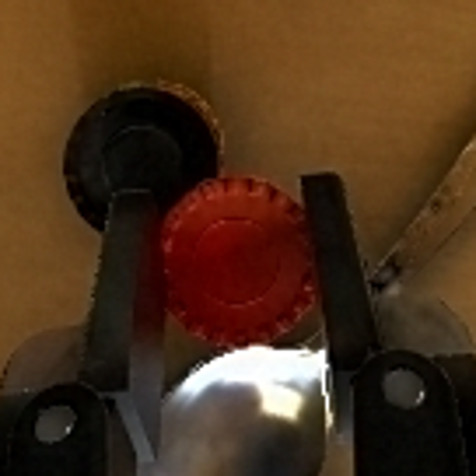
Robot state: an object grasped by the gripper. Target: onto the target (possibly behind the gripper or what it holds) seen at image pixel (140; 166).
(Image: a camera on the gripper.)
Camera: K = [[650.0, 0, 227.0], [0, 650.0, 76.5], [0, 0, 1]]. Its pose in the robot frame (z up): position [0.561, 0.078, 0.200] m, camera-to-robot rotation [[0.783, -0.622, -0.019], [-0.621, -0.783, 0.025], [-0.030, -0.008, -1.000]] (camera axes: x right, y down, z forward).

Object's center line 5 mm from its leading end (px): [236, 262]
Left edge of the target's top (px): [60, 165]
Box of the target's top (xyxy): [61, 86, 219, 245]
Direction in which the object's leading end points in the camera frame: [0.06, 0.00, 1.00]
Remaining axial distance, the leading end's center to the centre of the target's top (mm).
Unclear from nearly end-on: about 0 to 10 mm. A look from the side would settle it.
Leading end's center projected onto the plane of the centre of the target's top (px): [237, 251]
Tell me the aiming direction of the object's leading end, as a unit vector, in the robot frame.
[0.02, -0.01, -1.00]
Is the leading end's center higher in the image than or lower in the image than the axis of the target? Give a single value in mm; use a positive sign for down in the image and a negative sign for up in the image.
17
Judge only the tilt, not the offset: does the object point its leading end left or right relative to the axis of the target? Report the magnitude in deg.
Right, 1°
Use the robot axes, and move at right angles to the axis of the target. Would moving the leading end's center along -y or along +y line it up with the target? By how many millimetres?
+y, 25 mm
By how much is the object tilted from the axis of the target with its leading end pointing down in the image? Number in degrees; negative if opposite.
0
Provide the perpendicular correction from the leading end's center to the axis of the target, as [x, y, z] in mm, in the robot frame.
[-4.8, 25.5, 0.0]
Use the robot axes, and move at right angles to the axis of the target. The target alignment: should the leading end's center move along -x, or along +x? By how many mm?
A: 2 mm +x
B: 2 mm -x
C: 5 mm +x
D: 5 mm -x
D
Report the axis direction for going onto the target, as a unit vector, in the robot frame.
[0.00, 0.00, -1.00]
